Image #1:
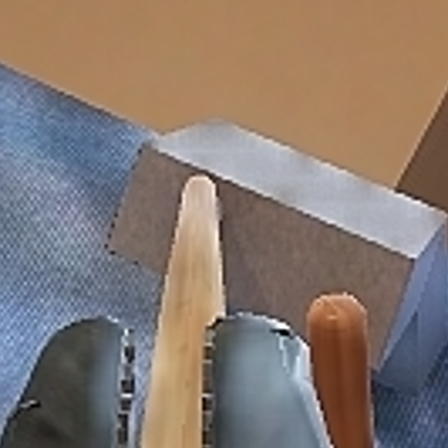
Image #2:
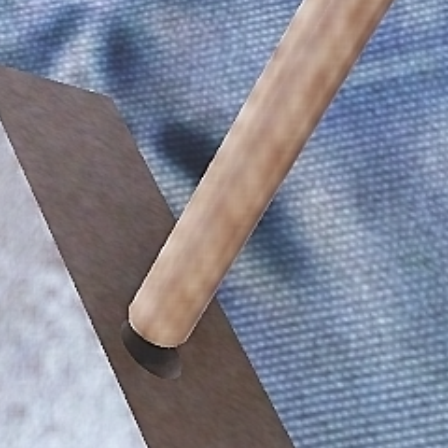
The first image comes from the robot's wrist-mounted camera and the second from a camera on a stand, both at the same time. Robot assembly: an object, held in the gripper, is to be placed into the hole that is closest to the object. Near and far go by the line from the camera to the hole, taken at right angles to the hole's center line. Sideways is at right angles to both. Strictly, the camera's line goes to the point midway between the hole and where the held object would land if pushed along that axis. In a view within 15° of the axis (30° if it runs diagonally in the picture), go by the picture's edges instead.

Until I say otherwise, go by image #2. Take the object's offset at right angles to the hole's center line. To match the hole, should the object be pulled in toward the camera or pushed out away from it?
Pushed out
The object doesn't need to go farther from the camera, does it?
Yes, it does.
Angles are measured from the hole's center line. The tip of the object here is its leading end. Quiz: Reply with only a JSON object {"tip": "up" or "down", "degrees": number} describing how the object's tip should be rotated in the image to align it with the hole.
{"tip": "up", "degrees": 13}
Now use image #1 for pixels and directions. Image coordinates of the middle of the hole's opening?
[204, 209]
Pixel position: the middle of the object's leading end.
[199, 191]
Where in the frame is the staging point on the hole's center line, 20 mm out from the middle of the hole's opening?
[176, 224]
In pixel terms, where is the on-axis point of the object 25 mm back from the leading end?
[198, 209]
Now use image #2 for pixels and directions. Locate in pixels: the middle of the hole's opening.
[151, 348]
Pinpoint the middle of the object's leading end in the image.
[151, 334]
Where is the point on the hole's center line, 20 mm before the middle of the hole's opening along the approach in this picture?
[295, 207]
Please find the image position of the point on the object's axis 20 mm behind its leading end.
[260, 149]
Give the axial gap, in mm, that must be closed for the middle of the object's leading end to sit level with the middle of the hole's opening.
3.2 mm
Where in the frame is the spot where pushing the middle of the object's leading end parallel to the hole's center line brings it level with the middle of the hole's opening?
[129, 355]
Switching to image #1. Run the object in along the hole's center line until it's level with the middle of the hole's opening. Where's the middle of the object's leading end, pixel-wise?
[203, 189]
